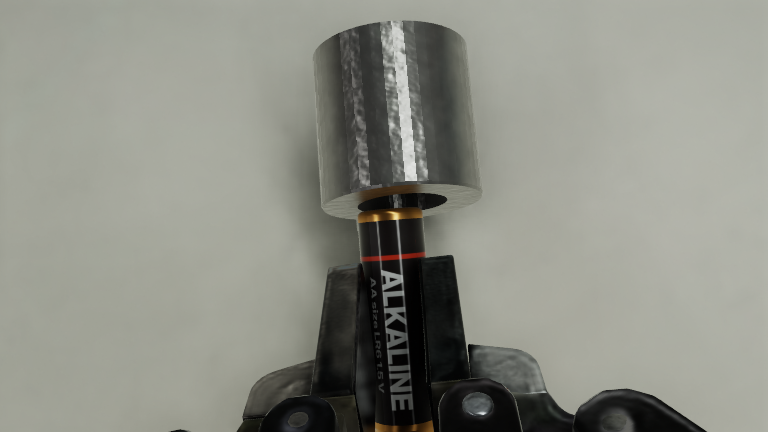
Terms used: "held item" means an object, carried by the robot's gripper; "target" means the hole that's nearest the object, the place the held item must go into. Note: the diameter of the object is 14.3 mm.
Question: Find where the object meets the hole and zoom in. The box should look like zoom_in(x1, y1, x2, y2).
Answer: zoom_in(170, 52, 550, 432)
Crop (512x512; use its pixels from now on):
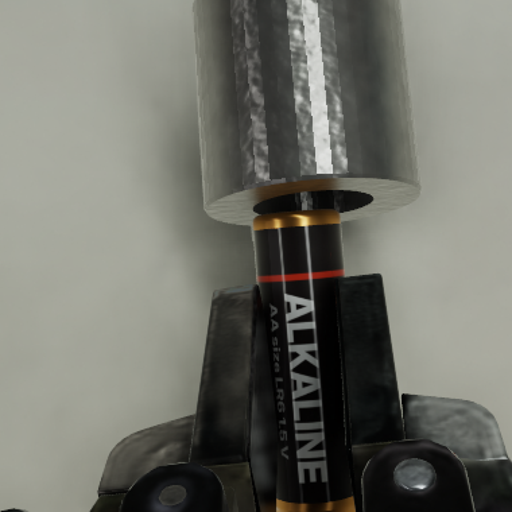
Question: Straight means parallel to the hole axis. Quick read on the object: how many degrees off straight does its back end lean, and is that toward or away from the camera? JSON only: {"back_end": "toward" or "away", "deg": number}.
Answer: {"back_end": "away", "deg": 10}
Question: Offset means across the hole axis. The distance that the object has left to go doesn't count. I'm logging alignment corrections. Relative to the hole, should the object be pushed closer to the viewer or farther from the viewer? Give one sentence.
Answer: It should be pushed farther from the viewer.
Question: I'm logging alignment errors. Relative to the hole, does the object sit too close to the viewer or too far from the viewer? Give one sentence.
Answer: It sits too close to the viewer.
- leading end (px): (295, 212)
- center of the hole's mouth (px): (313, 204)
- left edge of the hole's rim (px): (251, 210)
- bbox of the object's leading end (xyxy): [251, 208, 339, 216]
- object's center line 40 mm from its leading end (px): (316, 465)
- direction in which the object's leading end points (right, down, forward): [-0.08, -1.00, 0.03]
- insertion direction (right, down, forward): [-0.08, -0.98, 0.19]
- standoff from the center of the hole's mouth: 1.4 mm
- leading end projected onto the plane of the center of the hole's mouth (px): (295, 204)
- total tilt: 10°
